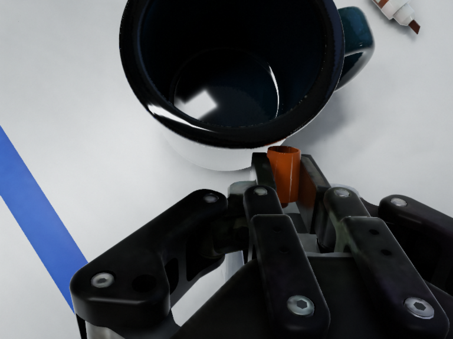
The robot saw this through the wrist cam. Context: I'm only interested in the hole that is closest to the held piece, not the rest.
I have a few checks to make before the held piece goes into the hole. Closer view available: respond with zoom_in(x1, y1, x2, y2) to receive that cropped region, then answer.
zoom_in(200, 130, 340, 270)
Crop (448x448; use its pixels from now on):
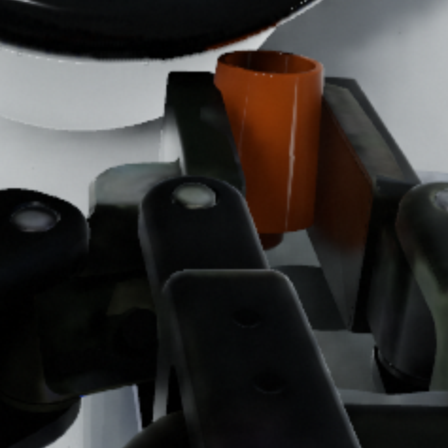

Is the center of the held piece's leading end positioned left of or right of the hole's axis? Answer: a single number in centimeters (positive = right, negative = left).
-0.95

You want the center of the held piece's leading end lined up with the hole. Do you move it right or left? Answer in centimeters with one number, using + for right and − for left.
0.95

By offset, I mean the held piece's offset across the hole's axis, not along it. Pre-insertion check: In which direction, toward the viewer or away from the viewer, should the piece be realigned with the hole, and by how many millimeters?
Toward the viewer, 2.4 mm

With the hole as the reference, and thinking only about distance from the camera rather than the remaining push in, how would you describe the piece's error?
Further from the camera than the target

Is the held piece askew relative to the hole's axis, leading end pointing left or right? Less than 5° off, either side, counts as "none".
none

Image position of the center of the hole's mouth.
x=311, y=295

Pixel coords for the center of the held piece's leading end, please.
x=252, y=242

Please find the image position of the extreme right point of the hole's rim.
x=385, y=304

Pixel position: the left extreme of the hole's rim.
x=238, y=287

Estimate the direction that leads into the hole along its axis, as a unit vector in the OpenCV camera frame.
[-0.02, 0.95, 0.31]

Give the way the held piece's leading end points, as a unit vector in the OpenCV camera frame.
[-0.05, 0.95, 0.30]
